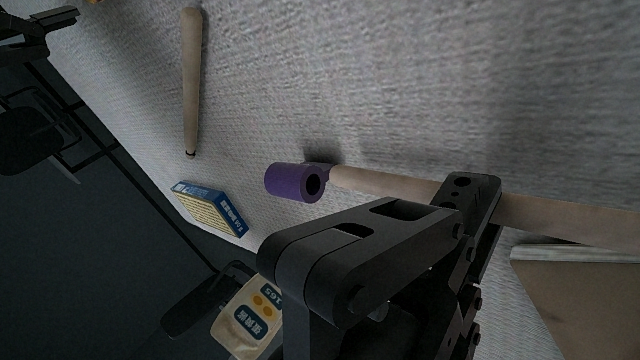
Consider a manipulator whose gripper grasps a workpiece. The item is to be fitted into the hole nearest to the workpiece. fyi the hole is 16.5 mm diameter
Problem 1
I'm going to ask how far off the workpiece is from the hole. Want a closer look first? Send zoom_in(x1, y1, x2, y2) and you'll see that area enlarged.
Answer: zoom_in(260, 110, 390, 240)
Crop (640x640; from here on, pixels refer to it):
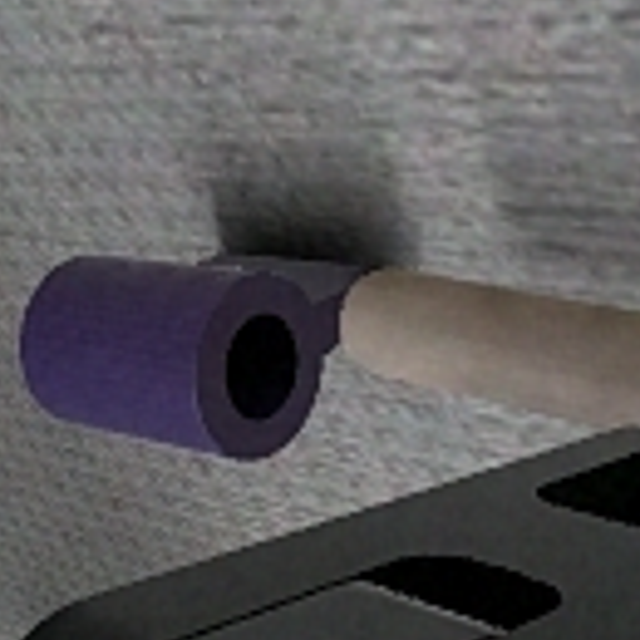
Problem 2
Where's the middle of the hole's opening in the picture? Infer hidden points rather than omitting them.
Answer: (262, 367)
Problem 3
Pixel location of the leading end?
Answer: (363, 316)
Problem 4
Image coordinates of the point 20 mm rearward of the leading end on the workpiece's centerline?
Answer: (474, 336)
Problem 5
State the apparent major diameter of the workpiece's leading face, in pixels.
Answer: 89
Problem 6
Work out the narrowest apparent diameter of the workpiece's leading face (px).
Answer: 60
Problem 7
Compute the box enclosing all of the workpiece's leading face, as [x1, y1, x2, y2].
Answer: [332, 272, 393, 360]
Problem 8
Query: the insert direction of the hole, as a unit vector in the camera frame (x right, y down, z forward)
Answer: [-0.75, -0.11, 0.66]
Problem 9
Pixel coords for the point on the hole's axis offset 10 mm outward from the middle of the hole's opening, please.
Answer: (312, 375)
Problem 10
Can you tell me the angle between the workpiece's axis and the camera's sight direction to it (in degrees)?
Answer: 47
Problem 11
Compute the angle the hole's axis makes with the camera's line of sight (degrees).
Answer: 48
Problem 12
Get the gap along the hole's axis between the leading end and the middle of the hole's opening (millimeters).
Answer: 20
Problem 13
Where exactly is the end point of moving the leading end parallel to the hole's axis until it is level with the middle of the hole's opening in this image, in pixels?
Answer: (260, 304)
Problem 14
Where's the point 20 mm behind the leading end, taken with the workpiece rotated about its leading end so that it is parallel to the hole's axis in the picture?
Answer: (482, 330)
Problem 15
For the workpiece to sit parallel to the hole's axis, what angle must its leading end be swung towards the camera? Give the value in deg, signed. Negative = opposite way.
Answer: 4
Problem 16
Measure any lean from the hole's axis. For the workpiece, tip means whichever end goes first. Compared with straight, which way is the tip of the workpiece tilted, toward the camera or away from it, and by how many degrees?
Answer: Away from the camera, 4°
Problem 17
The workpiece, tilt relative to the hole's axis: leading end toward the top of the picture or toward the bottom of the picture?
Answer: Up
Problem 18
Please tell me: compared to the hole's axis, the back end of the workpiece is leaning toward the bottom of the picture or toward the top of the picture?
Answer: Down
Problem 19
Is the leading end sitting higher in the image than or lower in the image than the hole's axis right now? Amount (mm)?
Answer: 9 mm higher
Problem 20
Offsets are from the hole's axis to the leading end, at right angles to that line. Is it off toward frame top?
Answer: Yes
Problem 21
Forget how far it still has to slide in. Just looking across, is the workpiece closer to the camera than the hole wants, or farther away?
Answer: closer
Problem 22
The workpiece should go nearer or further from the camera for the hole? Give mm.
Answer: Further, 2 mm.
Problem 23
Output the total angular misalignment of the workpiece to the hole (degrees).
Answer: 5
